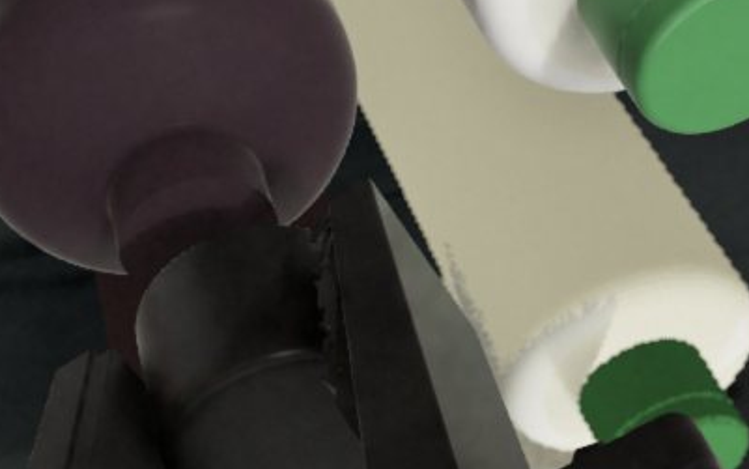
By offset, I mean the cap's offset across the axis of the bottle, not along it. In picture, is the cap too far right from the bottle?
Yes
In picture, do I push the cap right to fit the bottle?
No
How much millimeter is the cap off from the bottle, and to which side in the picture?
5 mm to the right
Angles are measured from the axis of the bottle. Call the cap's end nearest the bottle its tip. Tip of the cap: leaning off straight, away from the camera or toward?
Away
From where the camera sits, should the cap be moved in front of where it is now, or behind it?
behind
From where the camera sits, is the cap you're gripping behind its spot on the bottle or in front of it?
In front
